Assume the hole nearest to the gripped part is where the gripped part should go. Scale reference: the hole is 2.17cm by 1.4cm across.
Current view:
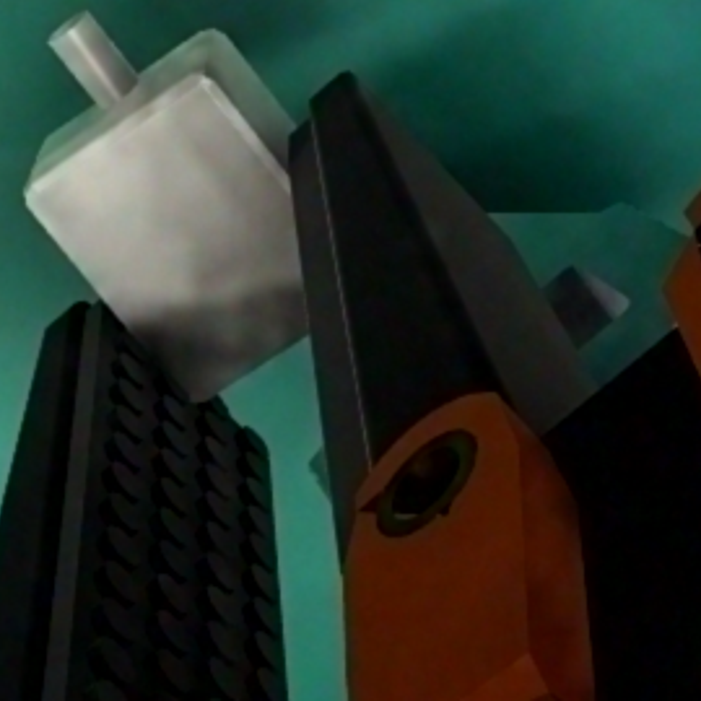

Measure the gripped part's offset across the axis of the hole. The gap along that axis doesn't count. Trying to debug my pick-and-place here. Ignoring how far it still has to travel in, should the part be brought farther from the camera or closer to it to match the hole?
Farther
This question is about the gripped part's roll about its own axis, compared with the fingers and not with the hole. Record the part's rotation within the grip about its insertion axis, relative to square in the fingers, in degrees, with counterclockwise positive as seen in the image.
-5°
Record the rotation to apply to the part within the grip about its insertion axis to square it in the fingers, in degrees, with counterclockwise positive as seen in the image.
+5°
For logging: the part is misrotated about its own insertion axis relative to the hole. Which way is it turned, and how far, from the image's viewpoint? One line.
clockwise 19 degrees
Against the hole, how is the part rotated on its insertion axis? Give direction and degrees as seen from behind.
Clockwise 19°
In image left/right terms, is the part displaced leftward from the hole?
Yes
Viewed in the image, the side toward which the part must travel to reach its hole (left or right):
Right
